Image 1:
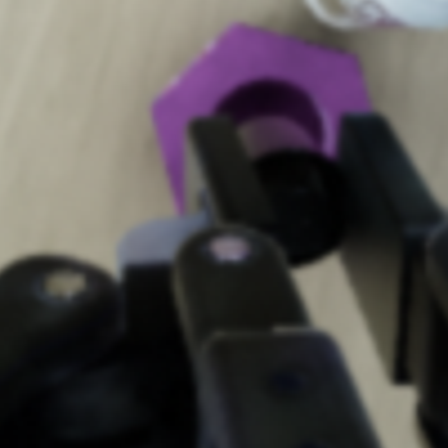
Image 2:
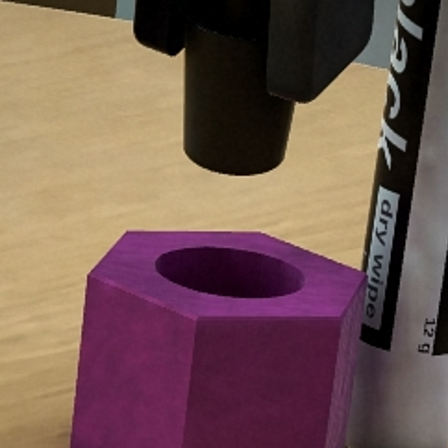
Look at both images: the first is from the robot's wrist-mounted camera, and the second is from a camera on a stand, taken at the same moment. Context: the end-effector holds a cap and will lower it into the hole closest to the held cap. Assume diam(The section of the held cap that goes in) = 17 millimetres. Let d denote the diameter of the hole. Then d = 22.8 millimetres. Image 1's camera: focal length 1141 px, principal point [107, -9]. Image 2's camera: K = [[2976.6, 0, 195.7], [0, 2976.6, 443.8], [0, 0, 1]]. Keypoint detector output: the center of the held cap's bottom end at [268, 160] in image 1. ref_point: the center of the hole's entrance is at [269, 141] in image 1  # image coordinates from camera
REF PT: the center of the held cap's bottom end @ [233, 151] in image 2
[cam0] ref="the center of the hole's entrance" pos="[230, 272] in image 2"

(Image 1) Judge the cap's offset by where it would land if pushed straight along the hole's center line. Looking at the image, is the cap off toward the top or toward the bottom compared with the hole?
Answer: It's off toward the bottom of the image.
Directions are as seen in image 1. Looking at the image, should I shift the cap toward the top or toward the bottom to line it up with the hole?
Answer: Shift it toward the top of the image.
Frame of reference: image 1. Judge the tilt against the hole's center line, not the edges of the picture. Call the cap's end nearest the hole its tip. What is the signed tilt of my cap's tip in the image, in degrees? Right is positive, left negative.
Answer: -4.5°
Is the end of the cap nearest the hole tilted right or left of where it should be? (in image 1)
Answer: left
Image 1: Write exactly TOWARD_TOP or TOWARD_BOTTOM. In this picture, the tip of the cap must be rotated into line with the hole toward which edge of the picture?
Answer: TOWARD_BOTTOM
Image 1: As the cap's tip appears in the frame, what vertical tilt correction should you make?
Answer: Tip tilted down
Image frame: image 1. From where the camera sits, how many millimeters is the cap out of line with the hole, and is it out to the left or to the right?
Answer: 1.4 mm, to the left
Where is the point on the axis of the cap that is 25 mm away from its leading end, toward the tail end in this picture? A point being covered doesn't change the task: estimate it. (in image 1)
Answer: [294, 215]
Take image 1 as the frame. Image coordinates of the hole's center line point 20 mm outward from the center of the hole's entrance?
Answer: [277, 155]
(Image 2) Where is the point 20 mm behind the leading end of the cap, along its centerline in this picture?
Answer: [246, 29]
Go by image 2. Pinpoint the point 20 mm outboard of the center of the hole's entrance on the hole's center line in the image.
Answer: [245, 144]
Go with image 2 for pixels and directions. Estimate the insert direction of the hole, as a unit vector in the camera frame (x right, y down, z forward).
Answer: [-0.11, 0.92, 0.37]
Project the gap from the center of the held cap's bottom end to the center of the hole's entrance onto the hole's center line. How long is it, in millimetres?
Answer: 18.7 mm
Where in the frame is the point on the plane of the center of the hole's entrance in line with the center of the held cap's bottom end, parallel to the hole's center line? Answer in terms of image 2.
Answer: [219, 271]
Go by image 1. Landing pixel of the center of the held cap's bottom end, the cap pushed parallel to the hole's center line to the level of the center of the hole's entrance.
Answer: [261, 147]
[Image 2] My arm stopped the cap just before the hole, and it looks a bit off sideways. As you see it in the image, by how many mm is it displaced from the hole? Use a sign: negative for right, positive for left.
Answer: +1.6 mm
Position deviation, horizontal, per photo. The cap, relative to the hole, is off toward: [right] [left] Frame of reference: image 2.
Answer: Left
